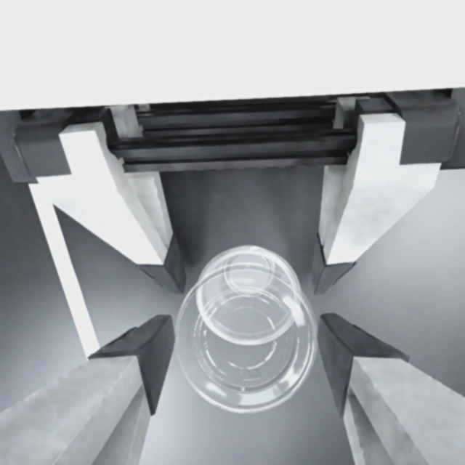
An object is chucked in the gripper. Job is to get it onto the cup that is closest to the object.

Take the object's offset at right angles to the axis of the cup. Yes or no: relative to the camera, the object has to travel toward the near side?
No
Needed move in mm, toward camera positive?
-0.7 mm
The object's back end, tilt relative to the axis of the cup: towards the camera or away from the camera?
towards
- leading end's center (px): [245, 335]
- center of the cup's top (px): [248, 298]
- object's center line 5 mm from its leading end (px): [245, 337]
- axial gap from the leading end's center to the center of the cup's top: 33.2 mm
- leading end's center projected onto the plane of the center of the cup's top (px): [247, 296]
